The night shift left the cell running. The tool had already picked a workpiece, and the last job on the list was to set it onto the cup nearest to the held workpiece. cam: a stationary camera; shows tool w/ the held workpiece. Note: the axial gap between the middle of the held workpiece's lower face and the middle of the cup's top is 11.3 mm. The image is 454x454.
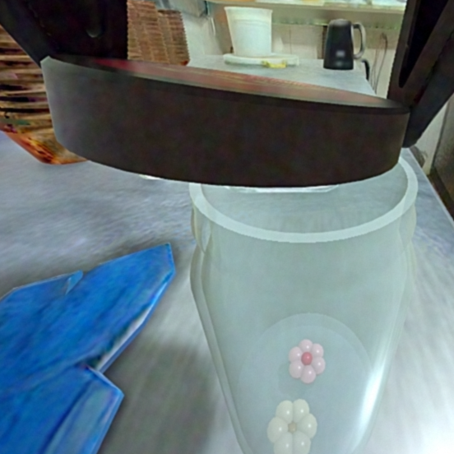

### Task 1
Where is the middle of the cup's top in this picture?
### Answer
(307, 166)
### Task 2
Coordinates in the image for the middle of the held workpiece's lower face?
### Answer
(256, 128)
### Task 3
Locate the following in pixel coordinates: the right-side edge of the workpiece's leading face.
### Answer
(387, 143)
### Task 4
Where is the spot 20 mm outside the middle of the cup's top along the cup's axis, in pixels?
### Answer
(308, 94)
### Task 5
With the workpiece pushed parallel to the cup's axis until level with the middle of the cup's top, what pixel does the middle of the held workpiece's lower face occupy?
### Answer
(260, 168)
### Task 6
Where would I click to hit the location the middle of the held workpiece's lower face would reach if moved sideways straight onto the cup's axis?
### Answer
(307, 128)
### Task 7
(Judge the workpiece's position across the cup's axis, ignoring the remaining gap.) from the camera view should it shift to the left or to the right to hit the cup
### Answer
to the right
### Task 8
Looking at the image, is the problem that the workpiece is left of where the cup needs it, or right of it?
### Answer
It's left of it.
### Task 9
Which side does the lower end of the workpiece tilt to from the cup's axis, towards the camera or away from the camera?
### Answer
Towards
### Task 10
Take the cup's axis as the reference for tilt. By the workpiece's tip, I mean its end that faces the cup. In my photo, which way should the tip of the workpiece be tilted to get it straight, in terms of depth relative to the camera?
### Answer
Away from the camera
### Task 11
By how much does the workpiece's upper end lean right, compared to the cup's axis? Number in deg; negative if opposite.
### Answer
+7.5
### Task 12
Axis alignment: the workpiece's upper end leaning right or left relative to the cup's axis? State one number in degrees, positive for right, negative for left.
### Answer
+7.5
